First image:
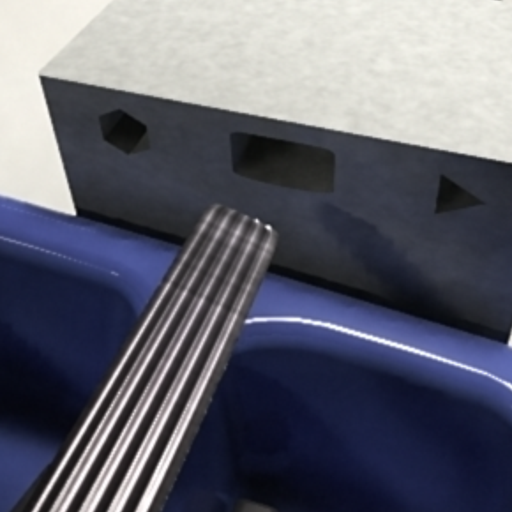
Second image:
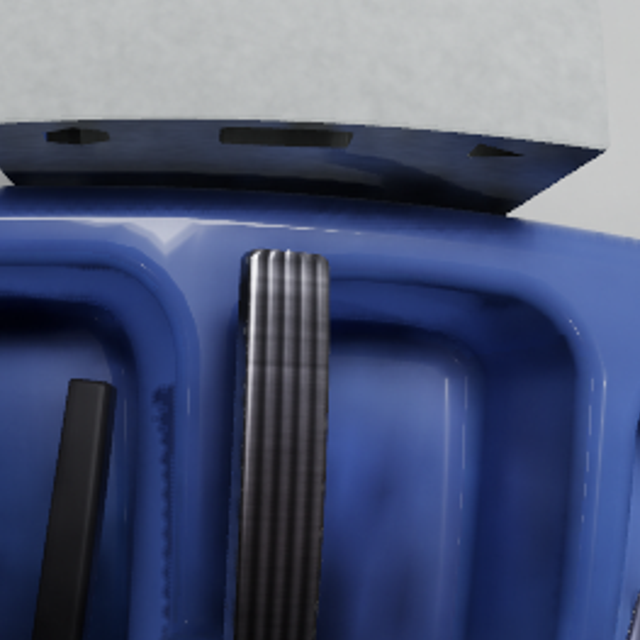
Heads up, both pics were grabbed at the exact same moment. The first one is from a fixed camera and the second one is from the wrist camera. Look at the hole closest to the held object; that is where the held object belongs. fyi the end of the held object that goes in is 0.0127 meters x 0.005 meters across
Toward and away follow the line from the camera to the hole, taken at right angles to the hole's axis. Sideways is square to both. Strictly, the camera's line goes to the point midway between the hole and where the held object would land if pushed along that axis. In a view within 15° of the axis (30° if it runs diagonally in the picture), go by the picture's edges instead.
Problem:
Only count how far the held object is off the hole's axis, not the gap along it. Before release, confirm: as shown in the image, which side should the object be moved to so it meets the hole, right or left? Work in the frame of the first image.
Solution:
Right
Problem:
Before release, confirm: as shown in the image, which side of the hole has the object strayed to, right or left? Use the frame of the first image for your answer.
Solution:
Left
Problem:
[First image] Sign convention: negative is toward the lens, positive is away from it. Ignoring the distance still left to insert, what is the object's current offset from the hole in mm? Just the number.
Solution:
-1.6
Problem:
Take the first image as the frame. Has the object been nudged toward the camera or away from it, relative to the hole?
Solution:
Toward it
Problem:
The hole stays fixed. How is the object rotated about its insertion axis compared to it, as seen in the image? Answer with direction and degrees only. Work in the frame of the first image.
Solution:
clockwise 19.1 degrees
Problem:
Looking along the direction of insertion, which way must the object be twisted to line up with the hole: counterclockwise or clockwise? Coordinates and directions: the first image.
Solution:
counterclockwise
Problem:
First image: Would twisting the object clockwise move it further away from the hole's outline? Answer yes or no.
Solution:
Yes
